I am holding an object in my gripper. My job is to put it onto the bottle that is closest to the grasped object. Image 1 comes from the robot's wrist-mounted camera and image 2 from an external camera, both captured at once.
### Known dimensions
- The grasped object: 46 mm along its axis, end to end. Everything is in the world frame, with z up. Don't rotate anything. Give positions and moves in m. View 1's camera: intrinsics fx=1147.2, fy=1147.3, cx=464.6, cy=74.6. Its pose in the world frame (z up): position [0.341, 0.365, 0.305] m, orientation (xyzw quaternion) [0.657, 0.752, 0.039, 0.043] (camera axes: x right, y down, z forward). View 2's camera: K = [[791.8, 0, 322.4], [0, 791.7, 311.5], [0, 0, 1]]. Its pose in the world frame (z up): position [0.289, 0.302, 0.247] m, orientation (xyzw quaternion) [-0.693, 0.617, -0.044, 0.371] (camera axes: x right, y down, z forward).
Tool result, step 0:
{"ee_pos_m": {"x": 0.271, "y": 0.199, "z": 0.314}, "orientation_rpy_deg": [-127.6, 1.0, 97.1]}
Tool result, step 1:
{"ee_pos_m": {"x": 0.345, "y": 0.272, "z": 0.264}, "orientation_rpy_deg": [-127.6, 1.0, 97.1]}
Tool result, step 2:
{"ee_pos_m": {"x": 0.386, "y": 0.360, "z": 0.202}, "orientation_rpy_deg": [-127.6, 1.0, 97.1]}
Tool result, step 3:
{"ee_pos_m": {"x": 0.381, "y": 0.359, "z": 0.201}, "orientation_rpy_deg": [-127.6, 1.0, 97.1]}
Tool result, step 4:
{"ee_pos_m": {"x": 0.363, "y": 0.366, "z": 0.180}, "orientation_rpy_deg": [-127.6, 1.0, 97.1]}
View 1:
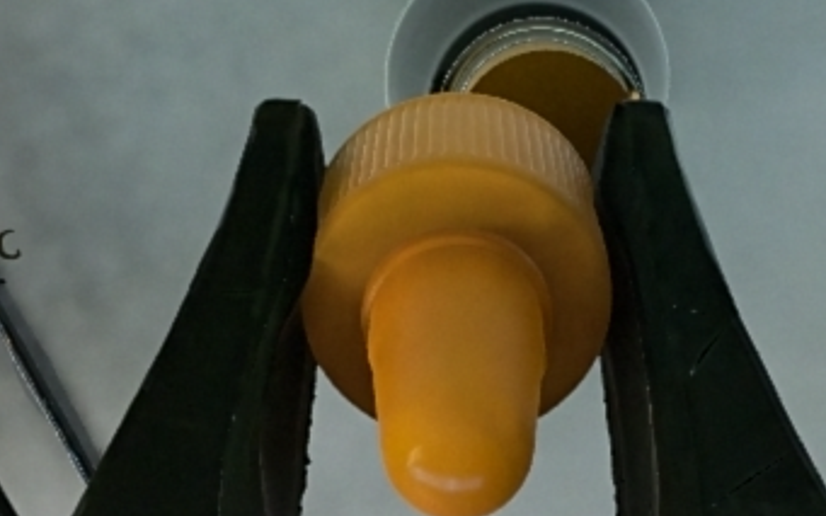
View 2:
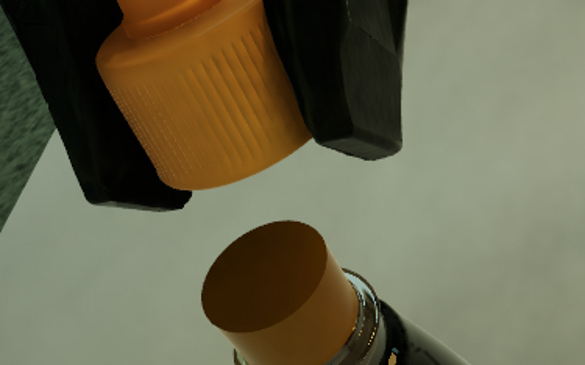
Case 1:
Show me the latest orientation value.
[-127.6, 1.0, 97.1]
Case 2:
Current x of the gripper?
0.363
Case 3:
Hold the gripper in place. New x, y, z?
{"x": 0.363, "y": 0.366, "z": 0.180}
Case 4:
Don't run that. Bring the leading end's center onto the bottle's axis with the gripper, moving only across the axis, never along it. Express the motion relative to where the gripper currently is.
{"x": -0.006, "y": 0.011, "z": 0.000}
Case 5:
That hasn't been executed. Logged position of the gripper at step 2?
{"x": 0.386, "y": 0.360, "z": 0.202}
